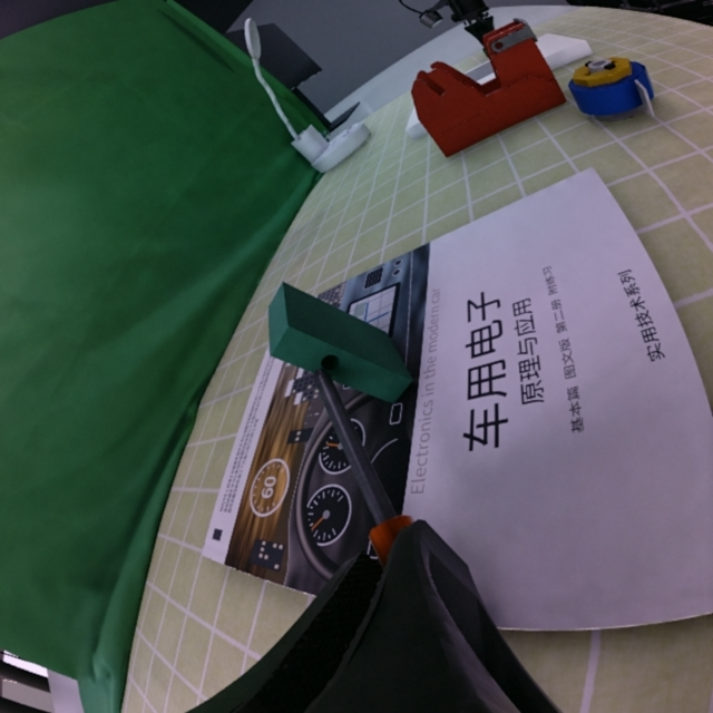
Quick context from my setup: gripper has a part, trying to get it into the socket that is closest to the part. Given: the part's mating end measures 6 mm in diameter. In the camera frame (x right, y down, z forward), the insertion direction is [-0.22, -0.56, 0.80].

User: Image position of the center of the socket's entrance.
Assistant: (330, 362)
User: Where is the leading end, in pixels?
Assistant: (319, 372)
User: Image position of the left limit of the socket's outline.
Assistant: (321, 365)
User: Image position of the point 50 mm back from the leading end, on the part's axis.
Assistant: (375, 495)
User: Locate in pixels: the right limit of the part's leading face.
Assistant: (326, 370)
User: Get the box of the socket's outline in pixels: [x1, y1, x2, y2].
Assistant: [321, 355, 339, 370]
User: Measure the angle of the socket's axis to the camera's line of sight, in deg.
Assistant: 36 degrees
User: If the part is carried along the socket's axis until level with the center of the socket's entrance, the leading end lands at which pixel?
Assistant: (318, 368)
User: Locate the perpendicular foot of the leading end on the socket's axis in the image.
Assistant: (331, 366)
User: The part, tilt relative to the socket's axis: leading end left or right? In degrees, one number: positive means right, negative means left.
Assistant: -8
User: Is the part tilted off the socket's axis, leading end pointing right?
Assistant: no
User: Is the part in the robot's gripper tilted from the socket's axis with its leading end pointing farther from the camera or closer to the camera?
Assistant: closer
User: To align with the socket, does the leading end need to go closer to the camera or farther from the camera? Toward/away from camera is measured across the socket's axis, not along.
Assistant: closer
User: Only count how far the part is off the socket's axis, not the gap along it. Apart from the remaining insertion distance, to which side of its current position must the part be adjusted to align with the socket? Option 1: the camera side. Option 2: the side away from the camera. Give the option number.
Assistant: 1
